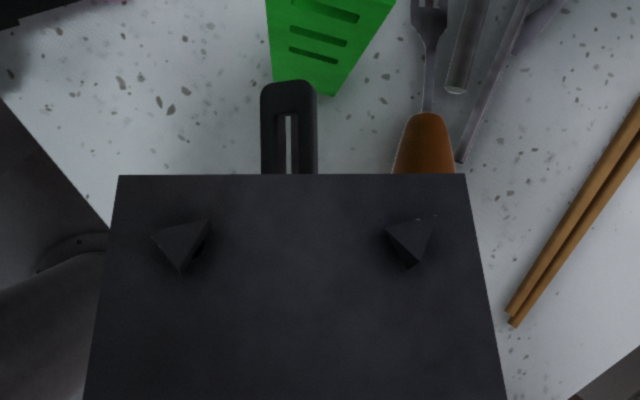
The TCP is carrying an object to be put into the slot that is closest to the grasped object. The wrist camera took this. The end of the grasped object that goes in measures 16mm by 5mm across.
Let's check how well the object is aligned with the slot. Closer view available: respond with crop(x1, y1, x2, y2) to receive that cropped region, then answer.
crop(190, 0, 410, 220)
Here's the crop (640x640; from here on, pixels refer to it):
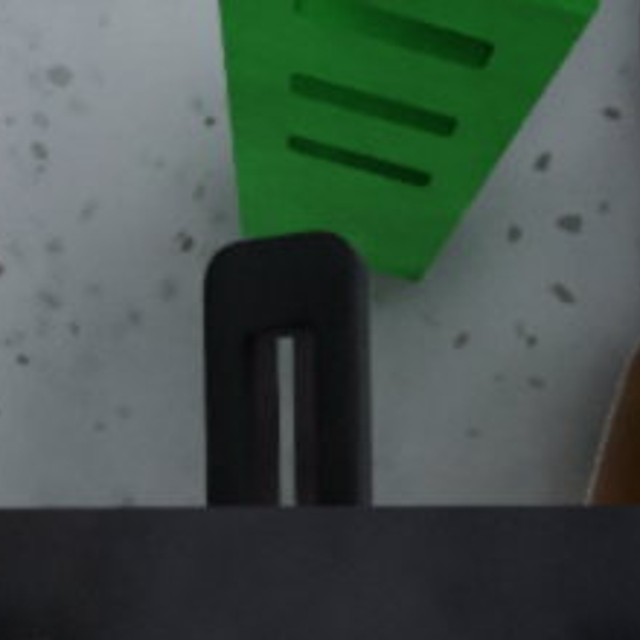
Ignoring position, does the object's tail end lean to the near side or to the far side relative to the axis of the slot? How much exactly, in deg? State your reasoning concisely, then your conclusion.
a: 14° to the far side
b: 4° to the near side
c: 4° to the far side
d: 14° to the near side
If it were straight, the object would be seen about 77° from end-on
It's seen about 73° from end-on
Its tail end leans 77 - 73 = 4° to the near side, so its leading end points to the far side
=> b
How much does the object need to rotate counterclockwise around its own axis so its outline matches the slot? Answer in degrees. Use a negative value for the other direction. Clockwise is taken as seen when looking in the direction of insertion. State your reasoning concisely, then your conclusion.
Across its leading end, its midline runs from [219, 248] to [353, 231]
Matched to the slot, that would run from [210, 238] to [358, 241]
So it's rolled about 26° counterclockwise
=> -26
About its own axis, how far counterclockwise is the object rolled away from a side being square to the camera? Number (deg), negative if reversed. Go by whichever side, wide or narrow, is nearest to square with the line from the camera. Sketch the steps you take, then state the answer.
Across its leading end, its midline runs from [219, 248] to [353, 231]
Square to the camera, that would run from [211, 239] to [358, 240]
So it's rolled about 24° counterclockwise
=> 24
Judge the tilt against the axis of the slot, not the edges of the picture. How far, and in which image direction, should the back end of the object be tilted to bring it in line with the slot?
14° to the left
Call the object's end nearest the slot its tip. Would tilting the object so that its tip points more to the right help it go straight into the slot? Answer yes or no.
yes
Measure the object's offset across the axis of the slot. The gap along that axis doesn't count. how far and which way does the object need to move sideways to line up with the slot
5.3 mm right
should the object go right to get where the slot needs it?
yes
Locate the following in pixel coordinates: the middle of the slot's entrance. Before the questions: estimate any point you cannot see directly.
[373, 105]
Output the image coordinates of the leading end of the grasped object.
[285, 240]
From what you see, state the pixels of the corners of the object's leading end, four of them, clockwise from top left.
[207, 241], [343, 223], [363, 238], [231, 255]
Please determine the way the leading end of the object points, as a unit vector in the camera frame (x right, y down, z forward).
[-0.02, -1.00, 0.00]
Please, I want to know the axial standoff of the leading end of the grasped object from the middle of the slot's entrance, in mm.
15.4
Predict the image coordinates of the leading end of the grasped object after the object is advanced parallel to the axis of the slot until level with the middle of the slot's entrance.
[322, 81]
